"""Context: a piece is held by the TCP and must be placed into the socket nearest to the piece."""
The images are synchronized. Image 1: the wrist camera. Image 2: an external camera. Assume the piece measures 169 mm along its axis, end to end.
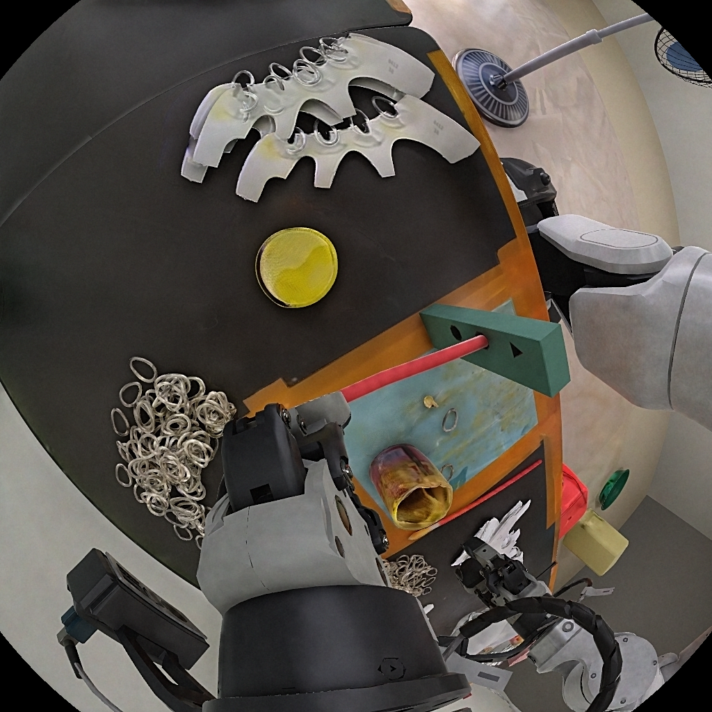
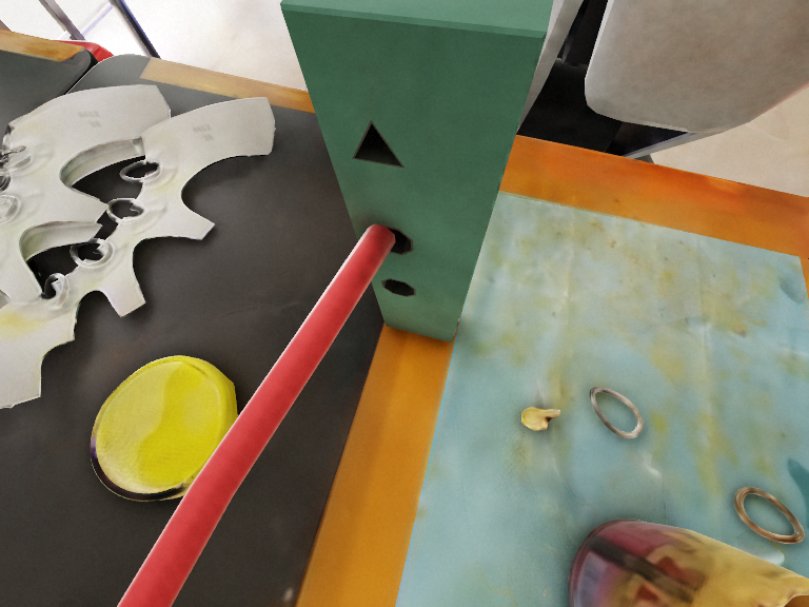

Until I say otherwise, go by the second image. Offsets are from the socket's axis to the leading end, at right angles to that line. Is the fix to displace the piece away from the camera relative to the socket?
Yes
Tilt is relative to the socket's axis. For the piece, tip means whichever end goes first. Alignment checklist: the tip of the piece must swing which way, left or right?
left
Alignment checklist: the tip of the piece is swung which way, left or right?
right
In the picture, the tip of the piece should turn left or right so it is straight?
left
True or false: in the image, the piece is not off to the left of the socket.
False
